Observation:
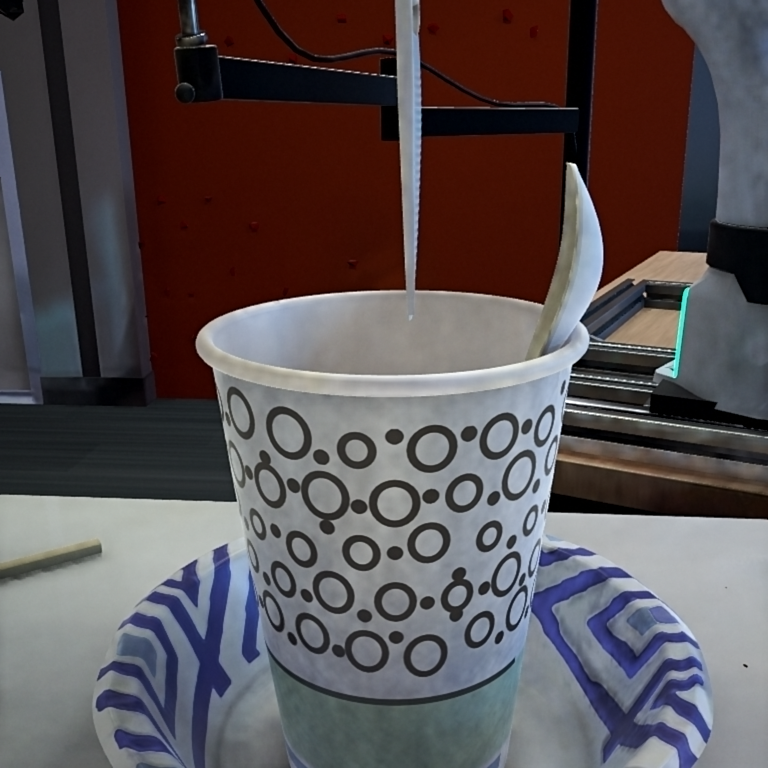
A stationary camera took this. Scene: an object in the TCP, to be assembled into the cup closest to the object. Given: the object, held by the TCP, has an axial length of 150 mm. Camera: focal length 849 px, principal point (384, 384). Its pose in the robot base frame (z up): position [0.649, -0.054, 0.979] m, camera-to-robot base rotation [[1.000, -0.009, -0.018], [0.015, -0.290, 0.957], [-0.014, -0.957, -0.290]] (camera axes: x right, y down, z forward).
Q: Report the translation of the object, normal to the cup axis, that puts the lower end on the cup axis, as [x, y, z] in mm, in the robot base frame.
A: [-4.8, 0.2, 0.0]

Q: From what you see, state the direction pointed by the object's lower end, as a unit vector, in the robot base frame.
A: [0.02, -0.02, -1.00]

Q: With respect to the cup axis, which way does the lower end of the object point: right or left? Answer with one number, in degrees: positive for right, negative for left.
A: +1

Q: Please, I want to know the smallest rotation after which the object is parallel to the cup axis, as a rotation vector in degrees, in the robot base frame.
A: [1, 1, 0]

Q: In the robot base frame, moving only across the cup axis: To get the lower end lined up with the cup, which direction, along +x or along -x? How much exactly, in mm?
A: 4.8 mm -x

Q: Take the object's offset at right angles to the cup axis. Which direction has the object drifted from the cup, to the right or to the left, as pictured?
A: It has drifted to the right.

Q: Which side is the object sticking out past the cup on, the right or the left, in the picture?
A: right
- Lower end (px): (410, 319)
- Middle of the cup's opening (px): (390, 325)
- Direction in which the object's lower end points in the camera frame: [0.03, 0.96, 0.27]
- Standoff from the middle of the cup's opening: 1.5 mm
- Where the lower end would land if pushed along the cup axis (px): (410, 325)
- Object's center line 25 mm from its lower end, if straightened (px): (410, 208)
